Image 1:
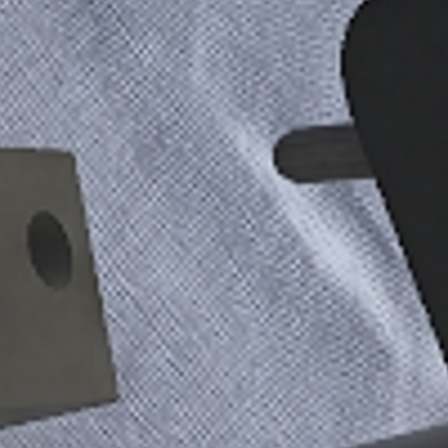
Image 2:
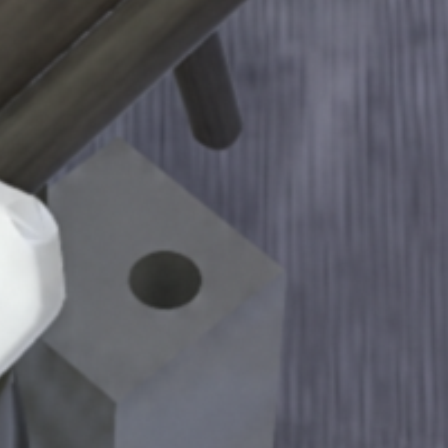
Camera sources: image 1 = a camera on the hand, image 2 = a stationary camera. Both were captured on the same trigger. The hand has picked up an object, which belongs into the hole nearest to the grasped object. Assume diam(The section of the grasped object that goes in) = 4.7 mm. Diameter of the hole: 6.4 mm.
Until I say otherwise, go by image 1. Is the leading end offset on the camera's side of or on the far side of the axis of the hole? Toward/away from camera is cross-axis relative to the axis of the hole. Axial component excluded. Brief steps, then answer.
Image 1: leading end at [283, 157], hole at [50, 250]
Image 2: leading end at [220, 136], hole at [165, 280]
Let g be the gap along the axis, d the offset away from image 1's camera, and s the offset downward in image 1
s ≈ -2.4 mm
In image 1 it looks 19.3 mm out along the axis: 0.86 g + 0.52 d = 19.3
In image 2 it looks 12.2 mm out along the axis: 0.6 g - 0.47 d - 0.65 s = 12.2
Solving: g = 20.4 mm, d = 3.4 mm
So: far side
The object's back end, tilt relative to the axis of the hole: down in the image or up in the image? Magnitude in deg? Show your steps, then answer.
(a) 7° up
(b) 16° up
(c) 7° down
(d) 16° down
Leading end at [283, 157]
10 mm back along its center line: [391, 147]
If it were straight, that would be at [397, 127]
The difference has a component of 17.7 px down in the image
At about 13.15 px/mm, that's 17.7 / 13.15 = 1.3 mm
Its back end leans asin(1.3 / 10) = 7° that way, so its leading end points up in the image
So: c
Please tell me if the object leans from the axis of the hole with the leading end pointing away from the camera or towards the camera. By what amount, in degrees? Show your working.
If it were straight, the object would be seen about 63° from end-on
It's seen about 55° from end-on
Its back end leans 63 - 55 = 8° towards the camera, so its leading end points away from the camera
So: 8° away
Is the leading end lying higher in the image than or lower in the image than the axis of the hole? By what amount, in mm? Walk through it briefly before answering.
Leading end at [283, 157], hole at [50, 250]
Gap along the axis ≈ 20.5 mm
Pushed straight in, it lands at [64, 216]
Its miss has a component of 29.6 px up in the image
Scale that way ≈ 12.48 px/mm
Offset = 29.6 / 12.48 = 2.4 mm
So: 2.4 mm higher
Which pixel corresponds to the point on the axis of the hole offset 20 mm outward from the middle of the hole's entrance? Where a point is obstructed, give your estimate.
[266, 194]
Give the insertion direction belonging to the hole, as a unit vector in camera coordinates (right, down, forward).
[-0.87, 0.23, 0.44]
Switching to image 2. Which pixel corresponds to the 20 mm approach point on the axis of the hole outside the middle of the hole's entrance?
[170, 137]
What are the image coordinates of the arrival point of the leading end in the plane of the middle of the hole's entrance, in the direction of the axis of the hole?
[212, 282]
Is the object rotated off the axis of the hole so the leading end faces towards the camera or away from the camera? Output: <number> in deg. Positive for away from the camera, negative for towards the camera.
+1
